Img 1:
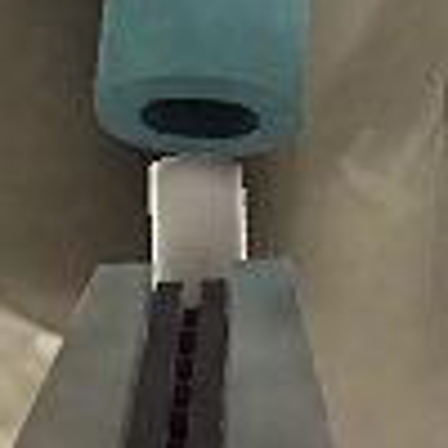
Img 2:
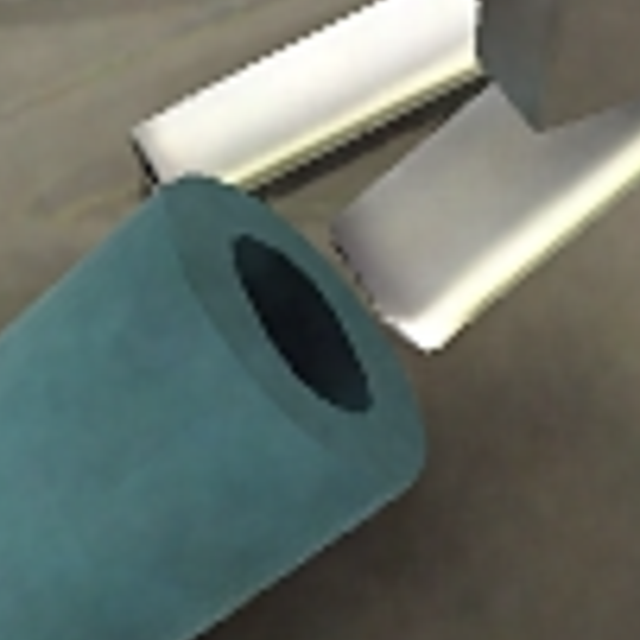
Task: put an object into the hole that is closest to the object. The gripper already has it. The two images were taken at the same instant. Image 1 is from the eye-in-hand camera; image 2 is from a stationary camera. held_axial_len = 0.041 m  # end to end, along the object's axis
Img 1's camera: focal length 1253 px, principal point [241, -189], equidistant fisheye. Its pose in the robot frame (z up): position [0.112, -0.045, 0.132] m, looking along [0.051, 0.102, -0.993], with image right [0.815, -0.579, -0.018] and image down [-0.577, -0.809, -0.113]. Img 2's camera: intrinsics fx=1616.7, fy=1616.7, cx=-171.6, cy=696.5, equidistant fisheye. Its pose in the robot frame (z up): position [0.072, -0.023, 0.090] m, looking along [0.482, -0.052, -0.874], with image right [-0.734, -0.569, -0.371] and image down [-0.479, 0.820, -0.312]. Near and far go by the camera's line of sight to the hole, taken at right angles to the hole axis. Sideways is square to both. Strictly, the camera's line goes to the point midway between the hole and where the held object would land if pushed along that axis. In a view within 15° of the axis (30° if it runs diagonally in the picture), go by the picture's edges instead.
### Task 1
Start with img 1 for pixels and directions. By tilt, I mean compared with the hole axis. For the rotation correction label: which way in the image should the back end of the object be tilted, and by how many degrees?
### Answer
Left, 6°
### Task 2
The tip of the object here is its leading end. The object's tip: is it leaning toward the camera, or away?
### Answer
toward
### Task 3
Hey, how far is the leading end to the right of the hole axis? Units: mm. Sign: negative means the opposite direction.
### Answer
-0.1
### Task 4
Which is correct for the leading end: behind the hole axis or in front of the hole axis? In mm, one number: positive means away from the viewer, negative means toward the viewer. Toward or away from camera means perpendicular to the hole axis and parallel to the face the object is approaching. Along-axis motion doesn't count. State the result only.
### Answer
1.5
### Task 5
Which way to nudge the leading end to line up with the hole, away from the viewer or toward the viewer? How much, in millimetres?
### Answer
1.5 mm toward
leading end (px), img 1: [195, 163]
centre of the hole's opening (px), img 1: [199, 119]
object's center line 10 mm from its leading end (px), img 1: [200, 275]
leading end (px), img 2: [375, 290]
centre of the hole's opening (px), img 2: [302, 322]
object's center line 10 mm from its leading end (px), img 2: [535, 157]
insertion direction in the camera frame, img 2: [-0.58, 0.47, 0.67]
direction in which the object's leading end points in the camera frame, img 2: [-0.63, 0.53, 0.56]
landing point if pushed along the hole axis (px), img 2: [321, 332]
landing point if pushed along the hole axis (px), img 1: [198, 125]
